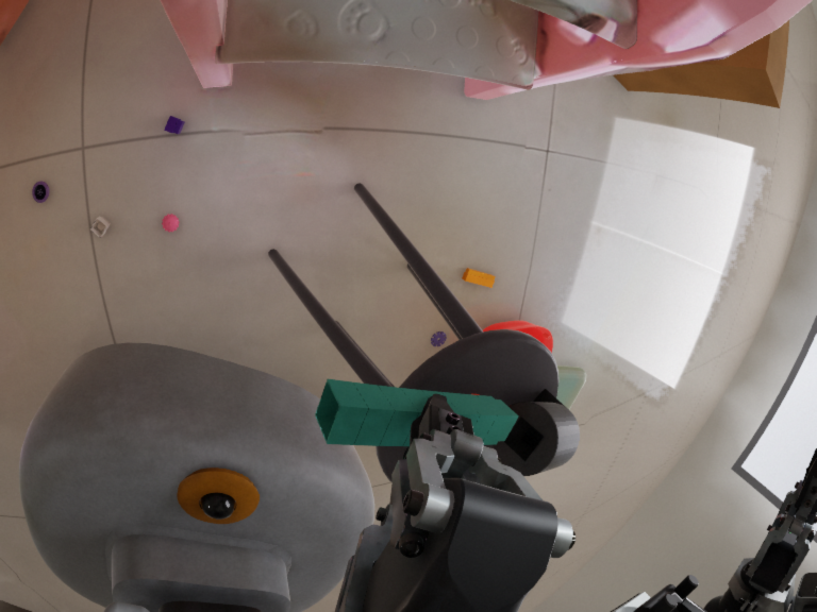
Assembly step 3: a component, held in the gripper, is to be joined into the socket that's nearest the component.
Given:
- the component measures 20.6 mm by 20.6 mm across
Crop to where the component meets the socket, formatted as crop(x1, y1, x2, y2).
crop(440, 340, 600, 500)
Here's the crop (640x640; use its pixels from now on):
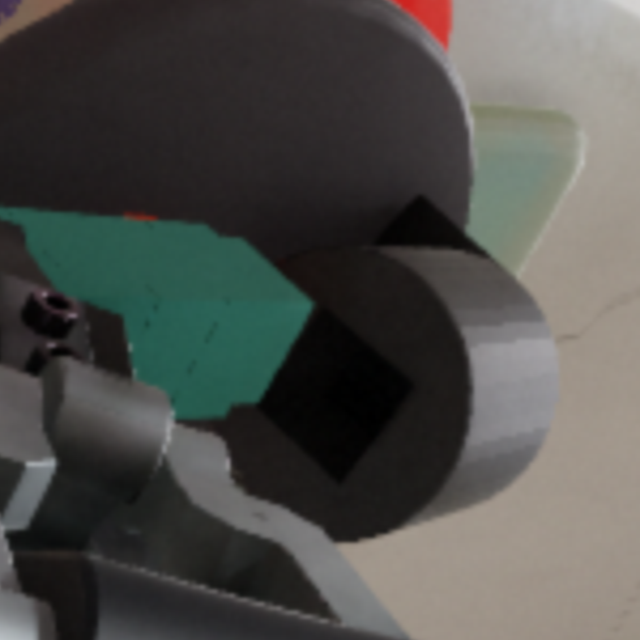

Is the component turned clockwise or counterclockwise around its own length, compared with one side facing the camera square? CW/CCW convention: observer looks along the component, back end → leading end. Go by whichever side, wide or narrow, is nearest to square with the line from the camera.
clockwise

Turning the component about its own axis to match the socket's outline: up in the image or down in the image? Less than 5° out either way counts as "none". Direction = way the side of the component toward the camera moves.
none

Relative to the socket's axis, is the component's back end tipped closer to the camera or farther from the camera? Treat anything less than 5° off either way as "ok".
farther

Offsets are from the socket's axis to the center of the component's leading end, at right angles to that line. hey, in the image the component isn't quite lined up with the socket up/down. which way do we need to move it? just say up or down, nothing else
down
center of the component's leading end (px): (249, 320)
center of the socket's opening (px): (332, 395)
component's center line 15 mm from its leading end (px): (180, 319)
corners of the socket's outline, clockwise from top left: (323, 305), (415, 384), (339, 485), (253, 404)
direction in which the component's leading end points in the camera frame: [0.82, 0.21, 0.53]
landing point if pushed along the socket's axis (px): (331, 317)
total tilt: 11°
